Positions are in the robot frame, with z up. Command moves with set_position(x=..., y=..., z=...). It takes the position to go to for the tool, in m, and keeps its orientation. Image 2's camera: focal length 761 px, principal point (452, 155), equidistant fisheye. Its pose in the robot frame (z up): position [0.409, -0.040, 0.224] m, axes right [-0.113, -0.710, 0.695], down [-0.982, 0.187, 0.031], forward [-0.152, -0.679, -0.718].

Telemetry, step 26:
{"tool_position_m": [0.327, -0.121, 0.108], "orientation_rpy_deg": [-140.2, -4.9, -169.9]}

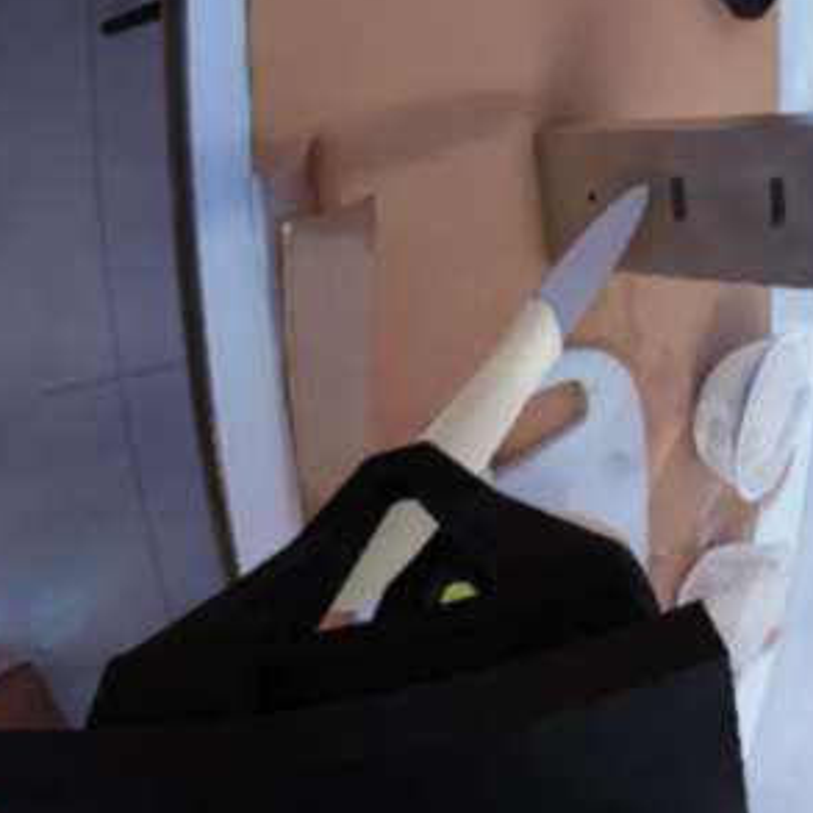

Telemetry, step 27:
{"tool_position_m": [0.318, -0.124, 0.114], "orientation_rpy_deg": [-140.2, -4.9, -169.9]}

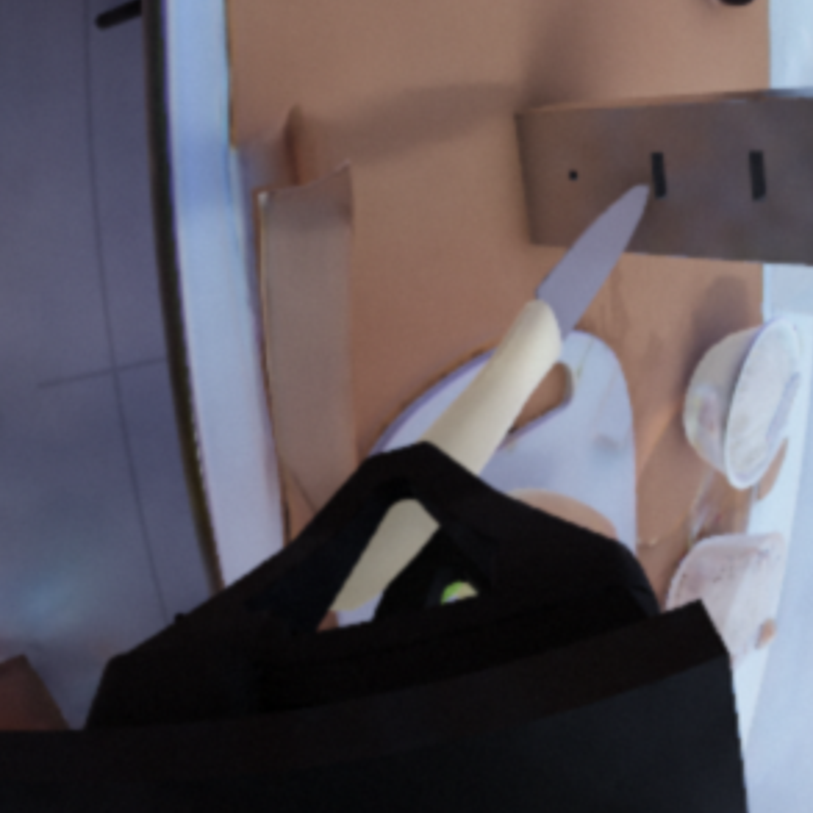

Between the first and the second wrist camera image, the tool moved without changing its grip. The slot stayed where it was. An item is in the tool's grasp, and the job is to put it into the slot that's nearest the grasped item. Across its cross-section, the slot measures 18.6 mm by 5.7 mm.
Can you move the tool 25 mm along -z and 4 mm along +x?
set_position(x=0.322, y=-0.124, z=0.089)

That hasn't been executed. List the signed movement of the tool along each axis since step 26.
[-0.009, -0.003, 0.006]
